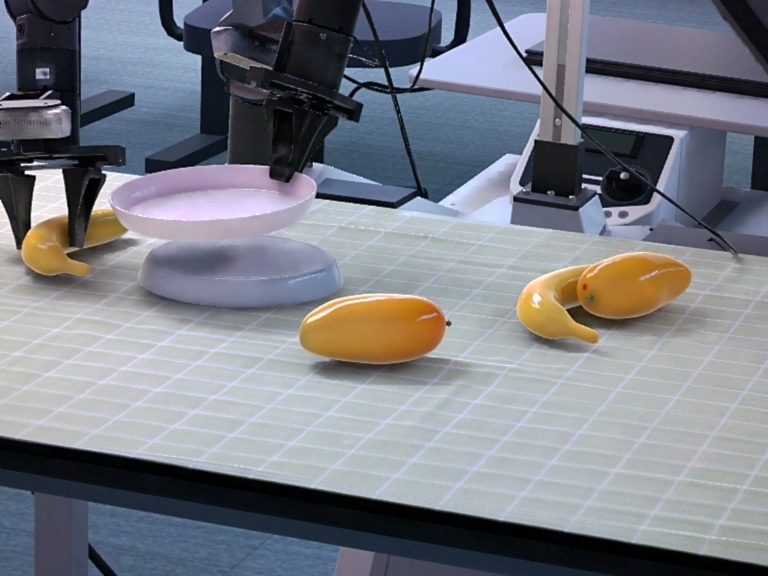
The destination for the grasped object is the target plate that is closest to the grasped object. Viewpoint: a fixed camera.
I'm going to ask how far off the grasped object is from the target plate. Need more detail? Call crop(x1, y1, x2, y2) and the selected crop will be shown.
crop(20, 0, 450, 430)
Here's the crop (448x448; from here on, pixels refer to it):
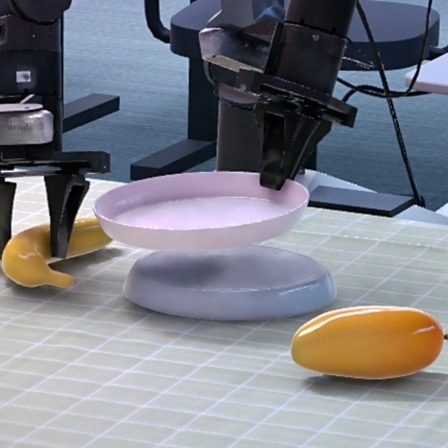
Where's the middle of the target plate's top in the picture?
(230, 265)
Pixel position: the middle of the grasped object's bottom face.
(202, 224)
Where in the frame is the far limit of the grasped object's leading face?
(203, 199)
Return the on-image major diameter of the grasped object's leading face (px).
194 px
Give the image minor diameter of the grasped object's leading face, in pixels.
53 px
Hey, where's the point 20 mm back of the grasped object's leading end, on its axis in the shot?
(201, 202)
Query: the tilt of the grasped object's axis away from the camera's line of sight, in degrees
74°
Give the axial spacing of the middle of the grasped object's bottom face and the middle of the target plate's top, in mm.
40.3 mm
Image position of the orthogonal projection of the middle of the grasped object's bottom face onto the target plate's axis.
(231, 220)
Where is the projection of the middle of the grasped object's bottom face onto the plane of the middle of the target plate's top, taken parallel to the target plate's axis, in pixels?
(201, 270)
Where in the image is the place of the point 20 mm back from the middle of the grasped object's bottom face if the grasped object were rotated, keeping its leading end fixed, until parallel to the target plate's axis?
(203, 202)
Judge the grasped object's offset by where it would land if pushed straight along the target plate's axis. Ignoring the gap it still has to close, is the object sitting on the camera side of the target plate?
Yes
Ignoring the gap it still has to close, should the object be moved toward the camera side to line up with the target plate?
No
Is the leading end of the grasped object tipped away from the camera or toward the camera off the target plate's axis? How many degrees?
Away, 2°
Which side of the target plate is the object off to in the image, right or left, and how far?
Left, 24.7 mm
